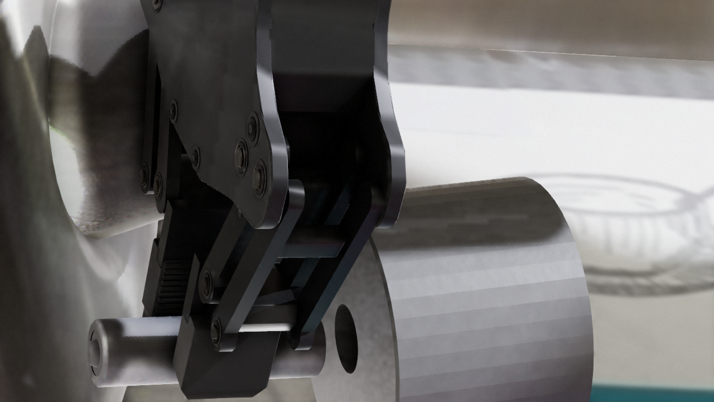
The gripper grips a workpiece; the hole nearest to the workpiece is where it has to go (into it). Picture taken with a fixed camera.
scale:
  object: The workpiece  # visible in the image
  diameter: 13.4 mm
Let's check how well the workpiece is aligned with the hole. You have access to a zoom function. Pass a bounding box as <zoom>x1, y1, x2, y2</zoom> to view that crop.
<zoom>0, 32, 370, 402</zoom>
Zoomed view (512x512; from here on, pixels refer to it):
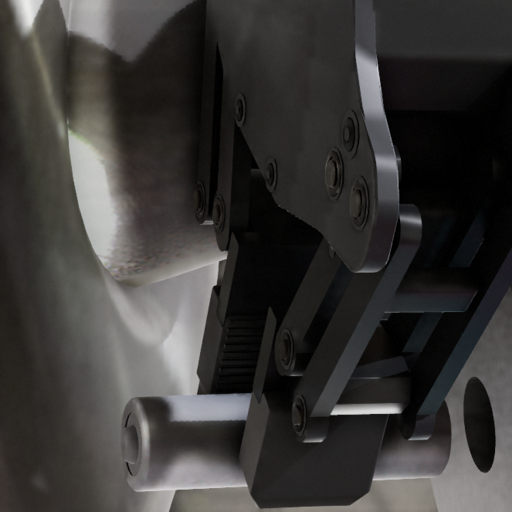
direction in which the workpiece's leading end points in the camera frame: [0.92, -0.01, 0.39]

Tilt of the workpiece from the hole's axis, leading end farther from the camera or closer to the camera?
farther

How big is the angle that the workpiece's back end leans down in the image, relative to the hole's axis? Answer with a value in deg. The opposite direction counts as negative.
-4.5
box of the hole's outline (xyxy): [463, 376, 495, 473]
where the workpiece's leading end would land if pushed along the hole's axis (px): (480, 426)
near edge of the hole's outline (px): (494, 422)

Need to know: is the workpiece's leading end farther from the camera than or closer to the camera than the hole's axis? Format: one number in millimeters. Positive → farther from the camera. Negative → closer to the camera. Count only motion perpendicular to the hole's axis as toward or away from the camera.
-0.3

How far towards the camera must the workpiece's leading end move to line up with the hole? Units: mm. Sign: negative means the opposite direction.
-0.3
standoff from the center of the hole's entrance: 6.9 mm
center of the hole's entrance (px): (479, 424)
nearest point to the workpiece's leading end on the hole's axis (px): (435, 430)

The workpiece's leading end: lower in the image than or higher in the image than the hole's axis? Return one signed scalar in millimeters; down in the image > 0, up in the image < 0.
0.2

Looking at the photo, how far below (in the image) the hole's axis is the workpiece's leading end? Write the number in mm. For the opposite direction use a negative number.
0.2
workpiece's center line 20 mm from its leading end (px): (309, 437)
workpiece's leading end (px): (436, 431)
